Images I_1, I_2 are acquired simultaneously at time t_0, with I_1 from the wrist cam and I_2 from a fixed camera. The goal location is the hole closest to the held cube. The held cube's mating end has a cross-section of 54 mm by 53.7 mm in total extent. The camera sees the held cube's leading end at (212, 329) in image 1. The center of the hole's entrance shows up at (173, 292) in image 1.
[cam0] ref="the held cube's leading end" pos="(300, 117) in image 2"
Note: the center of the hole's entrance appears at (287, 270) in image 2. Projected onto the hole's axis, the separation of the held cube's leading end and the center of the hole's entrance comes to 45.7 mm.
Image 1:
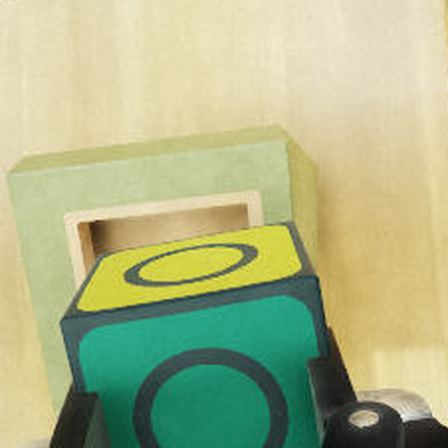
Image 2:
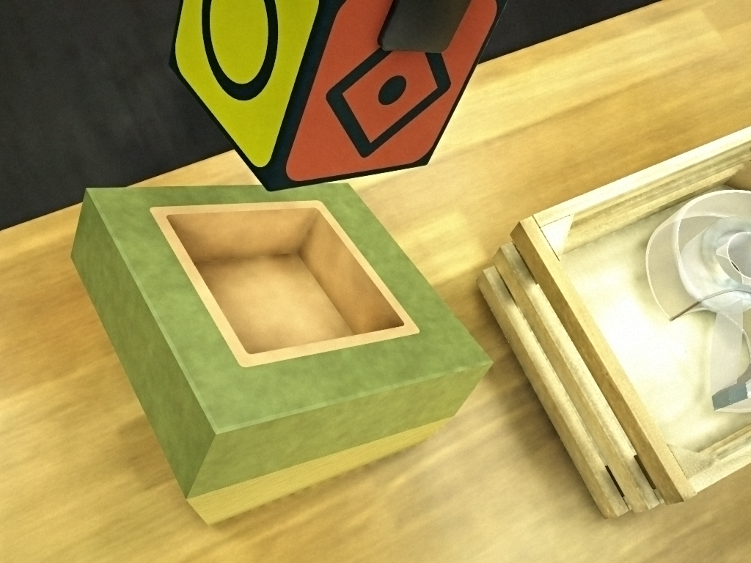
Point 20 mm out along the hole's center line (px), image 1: (171, 317)
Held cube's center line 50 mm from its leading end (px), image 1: (208, 409)
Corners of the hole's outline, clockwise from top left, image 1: (76, 222), (249, 202), (265, 359), (103, 375)
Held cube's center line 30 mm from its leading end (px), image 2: (332, 16)
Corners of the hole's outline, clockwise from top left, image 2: (164, 214), (317, 207), (406, 325), (248, 355)
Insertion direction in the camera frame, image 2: [-0.40, 0.72, 0.57]
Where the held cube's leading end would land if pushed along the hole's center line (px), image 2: (249, 243)
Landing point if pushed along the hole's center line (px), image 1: (210, 270)
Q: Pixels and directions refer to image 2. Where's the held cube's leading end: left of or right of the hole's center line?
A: Left
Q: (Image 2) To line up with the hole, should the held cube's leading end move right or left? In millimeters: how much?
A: Right, 13.9 mm
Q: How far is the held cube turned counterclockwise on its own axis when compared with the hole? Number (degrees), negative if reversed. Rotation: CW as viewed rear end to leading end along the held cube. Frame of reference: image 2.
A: 3.9
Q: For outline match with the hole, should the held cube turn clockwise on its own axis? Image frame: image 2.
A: Yes
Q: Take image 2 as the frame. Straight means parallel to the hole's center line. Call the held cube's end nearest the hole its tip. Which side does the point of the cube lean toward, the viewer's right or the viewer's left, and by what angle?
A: The viewer's right, 3.3°
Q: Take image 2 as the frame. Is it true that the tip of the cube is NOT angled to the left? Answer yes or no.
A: yes
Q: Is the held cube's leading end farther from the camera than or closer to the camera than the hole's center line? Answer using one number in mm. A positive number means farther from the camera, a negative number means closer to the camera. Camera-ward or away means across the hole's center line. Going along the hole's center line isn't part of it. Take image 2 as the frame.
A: 5.5
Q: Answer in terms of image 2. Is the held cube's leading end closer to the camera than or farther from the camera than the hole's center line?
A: Farther
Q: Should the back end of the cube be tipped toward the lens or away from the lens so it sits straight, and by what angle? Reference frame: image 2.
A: Away from the lens, 4.7°
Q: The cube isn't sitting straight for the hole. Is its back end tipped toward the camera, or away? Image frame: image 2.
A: Toward
